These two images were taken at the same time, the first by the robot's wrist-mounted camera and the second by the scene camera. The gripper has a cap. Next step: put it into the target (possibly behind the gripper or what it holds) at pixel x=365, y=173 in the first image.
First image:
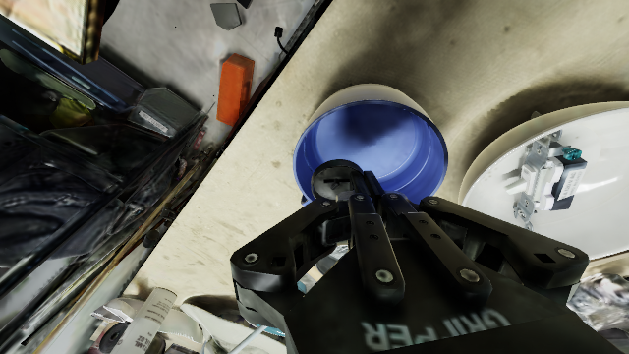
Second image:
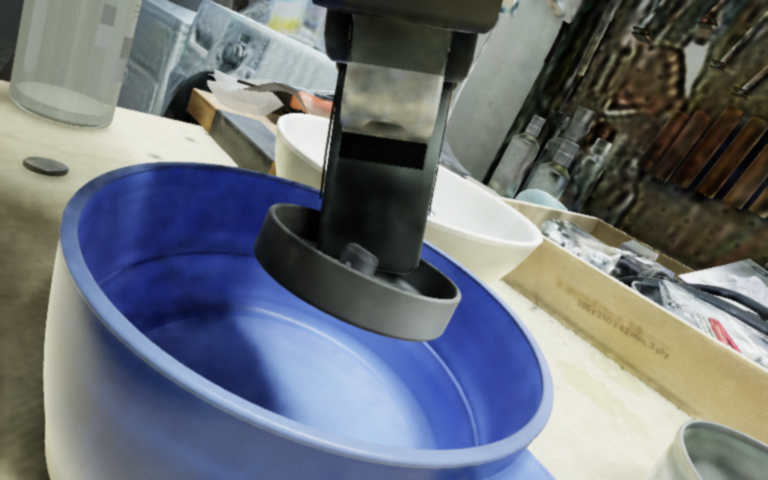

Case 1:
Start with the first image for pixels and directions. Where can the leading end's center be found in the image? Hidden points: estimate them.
(337, 180)
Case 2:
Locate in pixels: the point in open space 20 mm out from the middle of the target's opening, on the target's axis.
(366, 192)
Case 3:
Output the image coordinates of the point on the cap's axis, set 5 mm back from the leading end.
(338, 185)
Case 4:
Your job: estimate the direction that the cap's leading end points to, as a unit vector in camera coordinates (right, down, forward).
[-0.01, -0.64, 0.77]
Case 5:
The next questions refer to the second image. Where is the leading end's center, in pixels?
(350, 286)
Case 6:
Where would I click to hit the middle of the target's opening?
(338, 265)
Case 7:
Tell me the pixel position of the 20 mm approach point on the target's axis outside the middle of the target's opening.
(373, 188)
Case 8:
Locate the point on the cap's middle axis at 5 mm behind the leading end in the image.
(361, 262)
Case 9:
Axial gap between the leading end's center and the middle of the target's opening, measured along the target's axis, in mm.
5.6 mm
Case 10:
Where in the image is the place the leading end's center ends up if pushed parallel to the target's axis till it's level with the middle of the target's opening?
(338, 310)
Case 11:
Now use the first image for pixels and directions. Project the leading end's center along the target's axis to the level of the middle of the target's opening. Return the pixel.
(338, 175)
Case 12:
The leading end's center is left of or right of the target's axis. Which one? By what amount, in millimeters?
Left, 19.9 mm
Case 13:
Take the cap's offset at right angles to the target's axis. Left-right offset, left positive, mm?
19.9 mm
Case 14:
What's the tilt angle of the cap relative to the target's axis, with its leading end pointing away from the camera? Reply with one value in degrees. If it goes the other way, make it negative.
-1
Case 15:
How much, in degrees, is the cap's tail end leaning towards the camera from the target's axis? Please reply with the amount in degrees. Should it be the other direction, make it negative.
-1
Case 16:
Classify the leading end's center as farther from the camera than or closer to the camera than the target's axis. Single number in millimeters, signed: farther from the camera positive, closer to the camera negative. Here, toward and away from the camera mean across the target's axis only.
2.3
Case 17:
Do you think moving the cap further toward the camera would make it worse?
No
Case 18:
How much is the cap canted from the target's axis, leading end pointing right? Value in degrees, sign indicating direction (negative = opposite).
-8
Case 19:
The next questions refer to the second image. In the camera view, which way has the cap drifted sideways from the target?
To the right
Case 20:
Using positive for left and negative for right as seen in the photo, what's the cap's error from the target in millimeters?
-3.9 mm
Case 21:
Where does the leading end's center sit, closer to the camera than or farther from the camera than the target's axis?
Closer
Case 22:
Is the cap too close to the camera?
Yes.
